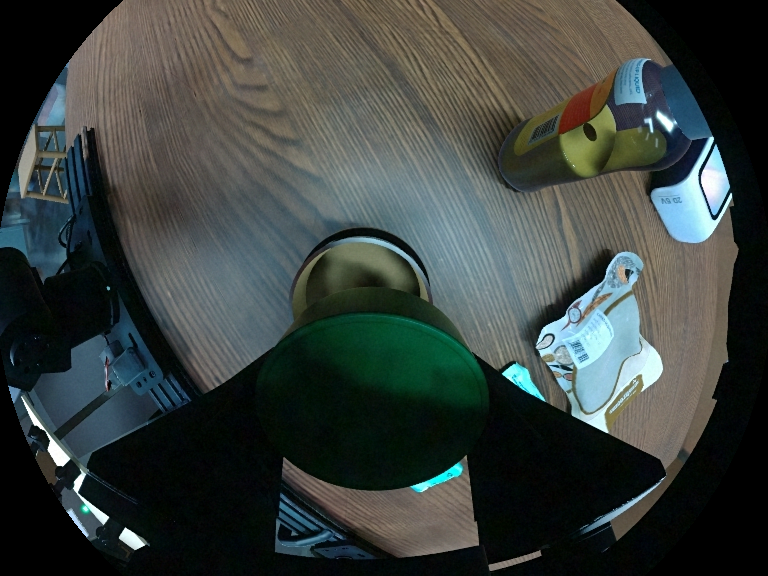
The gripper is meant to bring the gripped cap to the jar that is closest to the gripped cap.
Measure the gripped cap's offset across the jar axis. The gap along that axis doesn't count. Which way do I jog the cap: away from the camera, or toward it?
toward

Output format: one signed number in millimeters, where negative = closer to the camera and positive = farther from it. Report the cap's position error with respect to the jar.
17.7

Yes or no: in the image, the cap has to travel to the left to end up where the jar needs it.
Yes

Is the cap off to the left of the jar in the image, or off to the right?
It's off to the right.

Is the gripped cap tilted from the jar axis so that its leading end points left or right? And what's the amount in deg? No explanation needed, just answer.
Right, 1.0 degrees

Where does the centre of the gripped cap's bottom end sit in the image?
[373, 382]

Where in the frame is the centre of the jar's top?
[359, 312]

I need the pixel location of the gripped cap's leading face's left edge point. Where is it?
[278, 370]

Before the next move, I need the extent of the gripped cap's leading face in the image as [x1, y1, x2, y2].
[278, 287, 469, 447]

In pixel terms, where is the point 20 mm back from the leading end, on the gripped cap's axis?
[371, 420]

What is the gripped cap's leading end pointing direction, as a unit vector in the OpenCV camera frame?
[-0.01, -0.23, 0.97]

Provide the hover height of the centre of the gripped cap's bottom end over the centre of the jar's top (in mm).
21.9 mm

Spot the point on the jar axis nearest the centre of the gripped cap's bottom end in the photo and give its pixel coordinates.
[355, 333]

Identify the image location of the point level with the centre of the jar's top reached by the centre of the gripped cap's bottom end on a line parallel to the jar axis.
[373, 353]
